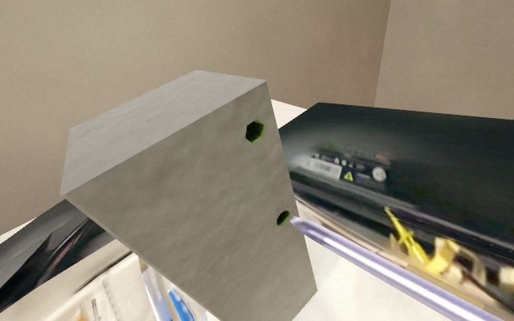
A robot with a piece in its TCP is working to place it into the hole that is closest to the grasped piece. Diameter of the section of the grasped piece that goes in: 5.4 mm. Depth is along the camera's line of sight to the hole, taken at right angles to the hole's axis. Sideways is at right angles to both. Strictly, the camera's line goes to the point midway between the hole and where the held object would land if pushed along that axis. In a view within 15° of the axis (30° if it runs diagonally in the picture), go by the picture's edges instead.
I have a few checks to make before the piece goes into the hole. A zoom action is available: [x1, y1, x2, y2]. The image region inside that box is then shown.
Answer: [240, 170, 380, 310]
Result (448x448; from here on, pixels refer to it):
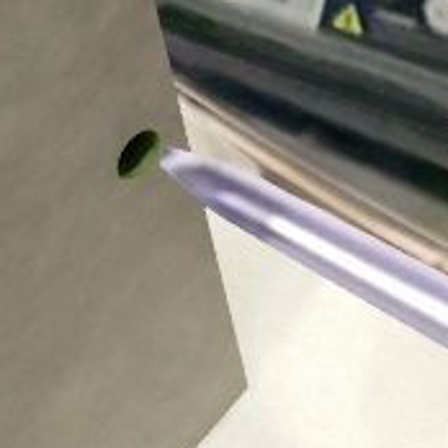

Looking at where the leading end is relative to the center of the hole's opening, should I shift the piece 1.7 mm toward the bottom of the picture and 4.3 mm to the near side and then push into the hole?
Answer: Not yet. That move goes the wrong way. Tilt the piece's tail end 10° toward the bottom of the picture and 11° to the near side, pivoting on its leading end. Shift the piece 1.7 mm toward the bottom of the picture and 4.3 mm to the far side. Then slide it straight in.
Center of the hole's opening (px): [138, 154]
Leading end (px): [165, 156]
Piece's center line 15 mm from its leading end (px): [301, 230]
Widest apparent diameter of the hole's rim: 57 px
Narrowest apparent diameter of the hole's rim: 31 px
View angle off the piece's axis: 72°
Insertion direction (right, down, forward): [-0.59, -0.36, 0.72]
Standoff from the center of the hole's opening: 5.3 mm
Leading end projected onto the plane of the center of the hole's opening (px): [131, 129]
